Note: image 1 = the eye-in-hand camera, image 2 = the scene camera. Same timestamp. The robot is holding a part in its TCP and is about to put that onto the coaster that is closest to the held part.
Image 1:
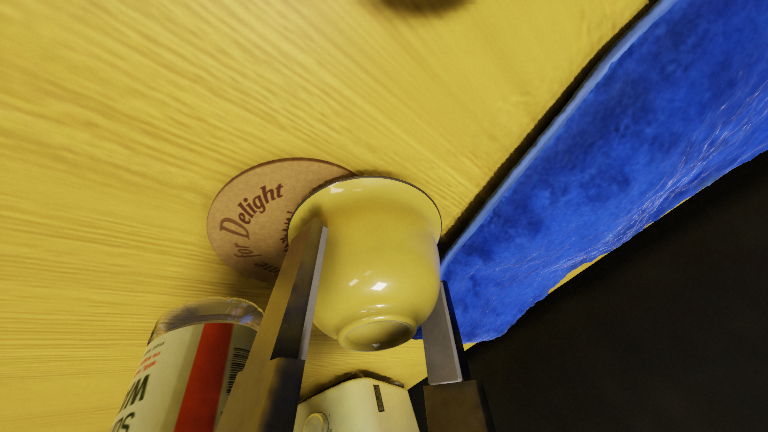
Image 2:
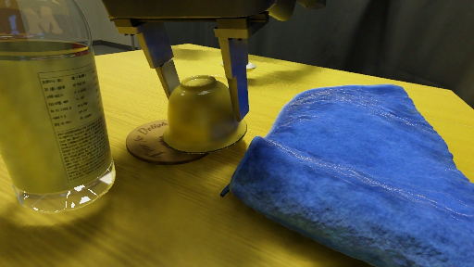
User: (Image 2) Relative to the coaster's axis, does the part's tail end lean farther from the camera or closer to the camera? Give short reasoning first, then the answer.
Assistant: If it were straight, the part would be seen about 63° from end-on
It's seen about 61° from end-on
Its tail end leans 63 - 61 = 2° closer to the camera, so its leading end points farther from the camera
=> closer

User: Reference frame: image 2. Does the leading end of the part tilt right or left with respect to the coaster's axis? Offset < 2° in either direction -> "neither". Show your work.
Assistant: Leading end at (205, 130)
50 mm back along its center line: (199, 86)
If it were straight, that would be at (207, 85)
The difference has a component of 8.0 px left
At about 1.02 px/mm, that's 8.0 / 1.02 = 7.8 mm
Its tail end leans asin(7.8 / 50) = 9° that way, so its leading end points right
=> right

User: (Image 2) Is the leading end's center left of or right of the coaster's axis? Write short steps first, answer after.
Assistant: Leading end at (205, 130), coaster at (173, 136)
Gap along the axis ≈ 9.8 mm
Pushed straight on, it lands at (205, 137)
Its miss has a component of 32.3 px right
Scale that way ≈ 0.93 px/mm
Offset = 32.3 / 0.93 = 34.7 mm
=> right
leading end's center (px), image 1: (367, 239)
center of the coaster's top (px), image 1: (305, 235)
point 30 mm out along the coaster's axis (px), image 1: (308, 277)
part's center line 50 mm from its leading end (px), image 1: (377, 323)
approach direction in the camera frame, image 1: [-0.29, -0.62, 0.73]
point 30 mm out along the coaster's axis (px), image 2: (172, 111)
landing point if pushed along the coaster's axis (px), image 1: (363, 229)
